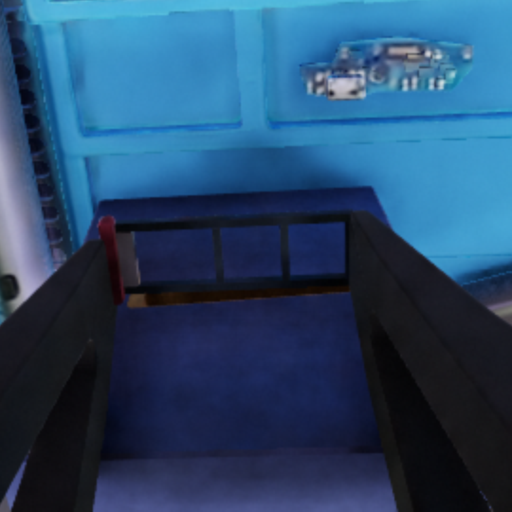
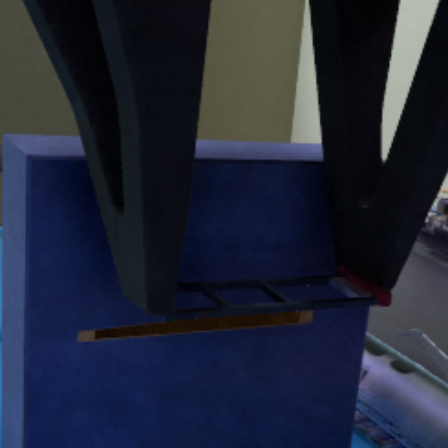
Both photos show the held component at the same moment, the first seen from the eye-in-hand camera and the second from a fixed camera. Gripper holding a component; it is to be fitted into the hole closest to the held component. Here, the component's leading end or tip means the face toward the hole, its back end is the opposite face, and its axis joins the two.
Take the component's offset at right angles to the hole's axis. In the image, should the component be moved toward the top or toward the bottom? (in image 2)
Bottom
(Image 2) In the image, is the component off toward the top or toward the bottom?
Top
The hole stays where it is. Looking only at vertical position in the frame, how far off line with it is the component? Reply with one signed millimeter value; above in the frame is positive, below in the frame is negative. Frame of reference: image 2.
+12 mm
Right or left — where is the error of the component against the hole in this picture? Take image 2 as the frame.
Right
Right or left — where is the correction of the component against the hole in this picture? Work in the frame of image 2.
Left
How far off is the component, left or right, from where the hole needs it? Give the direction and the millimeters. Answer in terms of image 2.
4 mm right
